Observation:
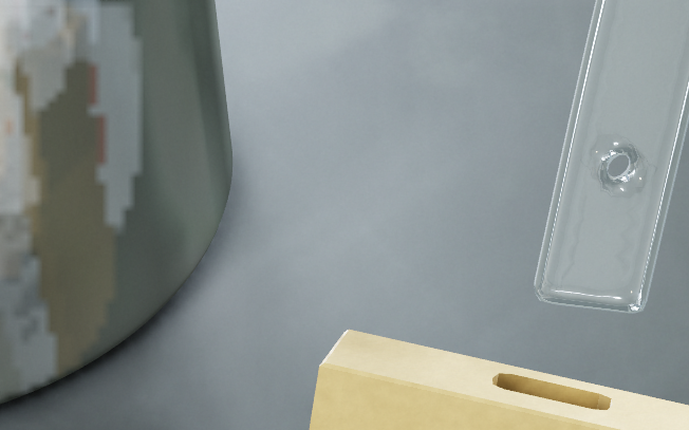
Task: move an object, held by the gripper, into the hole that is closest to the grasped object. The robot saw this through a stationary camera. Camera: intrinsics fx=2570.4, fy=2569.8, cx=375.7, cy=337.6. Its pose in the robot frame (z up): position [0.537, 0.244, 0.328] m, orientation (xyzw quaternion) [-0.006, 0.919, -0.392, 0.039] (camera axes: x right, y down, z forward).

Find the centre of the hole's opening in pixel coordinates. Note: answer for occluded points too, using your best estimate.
[552, 391]
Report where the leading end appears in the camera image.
[586, 307]
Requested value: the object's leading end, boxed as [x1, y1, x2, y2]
[532, 296, 641, 318]
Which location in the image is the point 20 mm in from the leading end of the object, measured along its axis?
[615, 166]
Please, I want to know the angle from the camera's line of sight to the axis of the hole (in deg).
70 degrees
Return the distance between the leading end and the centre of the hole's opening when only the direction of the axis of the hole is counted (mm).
12.9 mm
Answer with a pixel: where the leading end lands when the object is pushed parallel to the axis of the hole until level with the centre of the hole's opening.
[570, 393]
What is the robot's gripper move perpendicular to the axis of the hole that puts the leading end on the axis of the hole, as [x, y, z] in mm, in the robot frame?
[2.4, 0.1, 0.6]
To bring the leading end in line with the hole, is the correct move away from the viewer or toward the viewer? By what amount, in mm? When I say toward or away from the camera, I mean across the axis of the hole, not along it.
Toward, 0.6 mm
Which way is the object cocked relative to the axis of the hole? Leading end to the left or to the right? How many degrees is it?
0 degrees
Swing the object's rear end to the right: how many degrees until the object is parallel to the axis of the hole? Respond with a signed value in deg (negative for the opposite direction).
0
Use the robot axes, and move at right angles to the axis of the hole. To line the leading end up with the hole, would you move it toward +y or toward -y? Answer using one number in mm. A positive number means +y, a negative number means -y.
0.1
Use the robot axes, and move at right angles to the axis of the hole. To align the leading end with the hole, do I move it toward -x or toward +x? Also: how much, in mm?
+x, 2.4 mm
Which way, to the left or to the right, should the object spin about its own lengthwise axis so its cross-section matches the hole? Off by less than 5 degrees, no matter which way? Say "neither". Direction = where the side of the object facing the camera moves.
Left
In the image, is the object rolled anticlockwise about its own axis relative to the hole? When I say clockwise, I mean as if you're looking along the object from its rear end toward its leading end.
Yes
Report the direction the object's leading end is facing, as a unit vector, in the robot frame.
[0.21, 0.48, -0.85]
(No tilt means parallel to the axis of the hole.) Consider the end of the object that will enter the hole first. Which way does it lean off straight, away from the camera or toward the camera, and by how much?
Toward the camera, 5°
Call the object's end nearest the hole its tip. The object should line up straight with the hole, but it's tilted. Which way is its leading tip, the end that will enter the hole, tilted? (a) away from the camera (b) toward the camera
b
